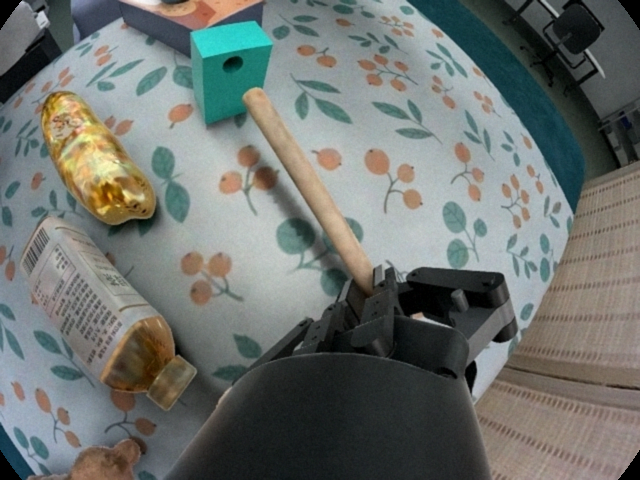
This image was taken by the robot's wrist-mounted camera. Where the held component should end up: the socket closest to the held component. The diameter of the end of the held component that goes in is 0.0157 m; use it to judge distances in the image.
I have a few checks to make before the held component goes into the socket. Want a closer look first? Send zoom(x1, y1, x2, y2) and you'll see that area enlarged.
zoom(180, 40, 320, 180)
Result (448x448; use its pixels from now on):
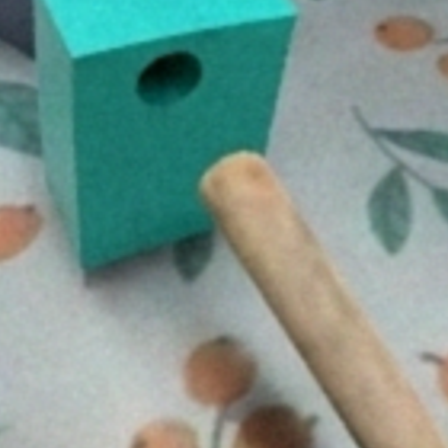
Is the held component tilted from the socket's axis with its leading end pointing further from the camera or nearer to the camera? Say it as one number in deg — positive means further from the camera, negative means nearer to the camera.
-14
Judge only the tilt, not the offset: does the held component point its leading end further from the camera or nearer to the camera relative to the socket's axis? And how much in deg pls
14° nearer
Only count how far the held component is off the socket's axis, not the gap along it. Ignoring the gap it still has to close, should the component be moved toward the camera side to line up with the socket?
No
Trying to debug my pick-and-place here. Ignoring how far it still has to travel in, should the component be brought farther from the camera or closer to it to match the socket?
Farther
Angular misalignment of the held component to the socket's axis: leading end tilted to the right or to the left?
left
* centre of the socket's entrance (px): [169, 79]
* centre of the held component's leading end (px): [223, 165]
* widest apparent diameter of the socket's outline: 71 px
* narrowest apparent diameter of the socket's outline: 47 px
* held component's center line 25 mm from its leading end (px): [281, 254]
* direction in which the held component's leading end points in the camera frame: [-0.53, -0.83, -0.17]
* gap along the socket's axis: 34.8 mm
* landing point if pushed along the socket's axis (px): [169, 73]
